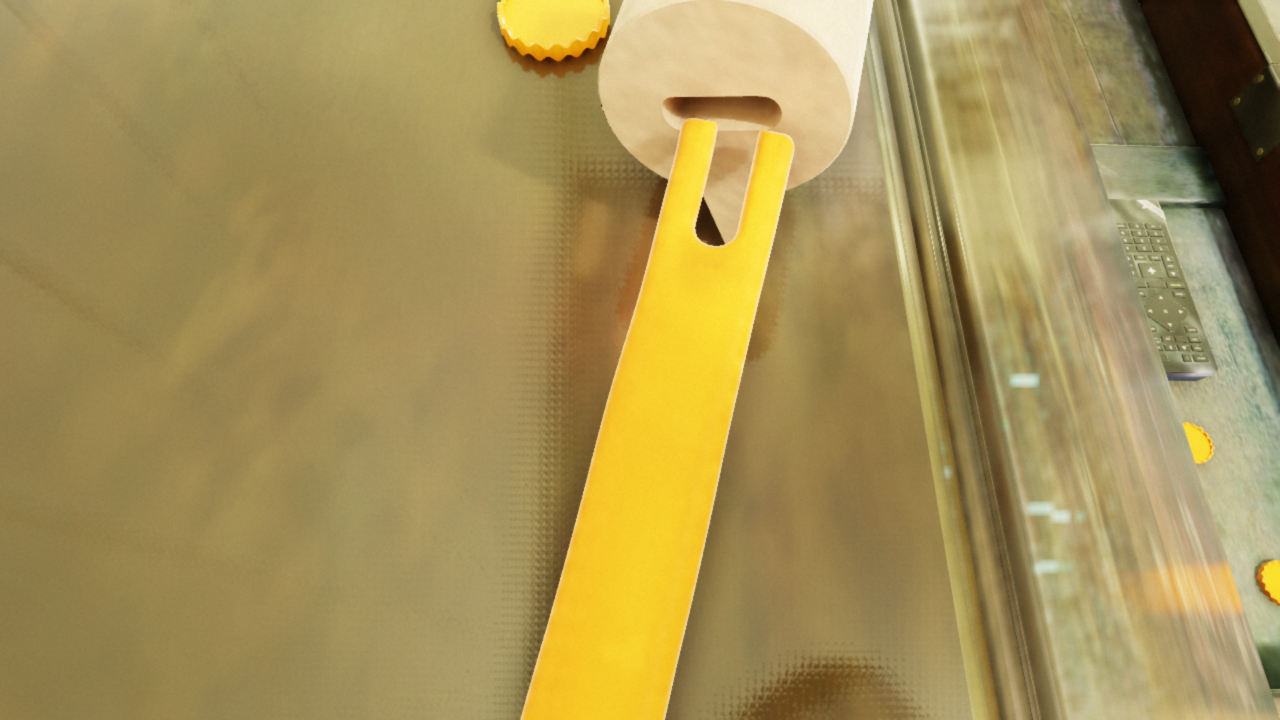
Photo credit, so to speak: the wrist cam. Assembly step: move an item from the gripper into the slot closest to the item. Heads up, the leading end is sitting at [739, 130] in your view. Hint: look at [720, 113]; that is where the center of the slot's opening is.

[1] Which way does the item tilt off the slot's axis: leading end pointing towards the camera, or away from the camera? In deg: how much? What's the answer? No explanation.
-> towards, 7°
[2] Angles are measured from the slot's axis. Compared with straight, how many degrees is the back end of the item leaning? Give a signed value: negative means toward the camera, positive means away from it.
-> +7°
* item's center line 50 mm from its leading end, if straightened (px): [677, 372]
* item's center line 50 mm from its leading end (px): [677, 386]
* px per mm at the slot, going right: 5.4
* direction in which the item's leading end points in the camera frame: [0.24, -0.93, 0.28]
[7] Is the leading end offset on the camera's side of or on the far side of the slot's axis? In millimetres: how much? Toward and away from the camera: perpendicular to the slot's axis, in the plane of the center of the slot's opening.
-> 0 mm
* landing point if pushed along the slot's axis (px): [742, 119]
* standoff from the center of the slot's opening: 3 mm
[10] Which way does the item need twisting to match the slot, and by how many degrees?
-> Counterclockwise, 14°
